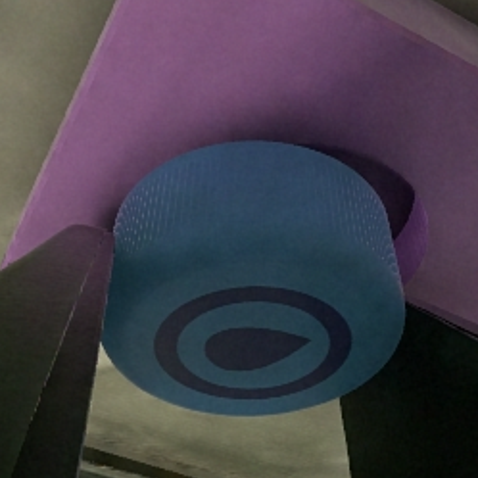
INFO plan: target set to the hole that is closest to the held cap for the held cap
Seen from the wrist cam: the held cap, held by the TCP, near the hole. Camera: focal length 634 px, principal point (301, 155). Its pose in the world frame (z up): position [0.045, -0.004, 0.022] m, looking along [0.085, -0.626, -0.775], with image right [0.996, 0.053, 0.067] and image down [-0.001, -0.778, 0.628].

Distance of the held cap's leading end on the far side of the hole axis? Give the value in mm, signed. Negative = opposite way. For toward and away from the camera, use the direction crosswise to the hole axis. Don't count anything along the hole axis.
-4.3
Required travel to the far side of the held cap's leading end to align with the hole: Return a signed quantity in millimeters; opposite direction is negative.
4.3
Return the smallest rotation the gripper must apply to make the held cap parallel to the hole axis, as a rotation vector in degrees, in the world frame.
[-1, 0, 0]
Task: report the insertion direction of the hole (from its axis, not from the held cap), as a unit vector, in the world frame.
[0.00, 0.00, -1.00]
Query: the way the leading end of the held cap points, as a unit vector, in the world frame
[0.00, 0.02, -1.00]
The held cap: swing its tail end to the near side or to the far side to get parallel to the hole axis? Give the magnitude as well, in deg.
Near side, 1°
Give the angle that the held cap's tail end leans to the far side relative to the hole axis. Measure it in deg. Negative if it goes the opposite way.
1
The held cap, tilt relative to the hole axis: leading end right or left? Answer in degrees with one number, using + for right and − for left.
0
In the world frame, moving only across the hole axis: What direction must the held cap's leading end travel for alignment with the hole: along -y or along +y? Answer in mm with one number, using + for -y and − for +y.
4.0
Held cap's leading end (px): (253, 246)
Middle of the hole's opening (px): (294, 249)
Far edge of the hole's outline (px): (296, 331)
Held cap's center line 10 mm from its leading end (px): (254, 315)
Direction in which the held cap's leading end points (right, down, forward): [-0.06, -0.64, 0.76]
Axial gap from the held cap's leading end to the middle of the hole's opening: 3.1 mm
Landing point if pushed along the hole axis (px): (253, 228)
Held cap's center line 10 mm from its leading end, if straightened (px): (254, 314)
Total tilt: 1°
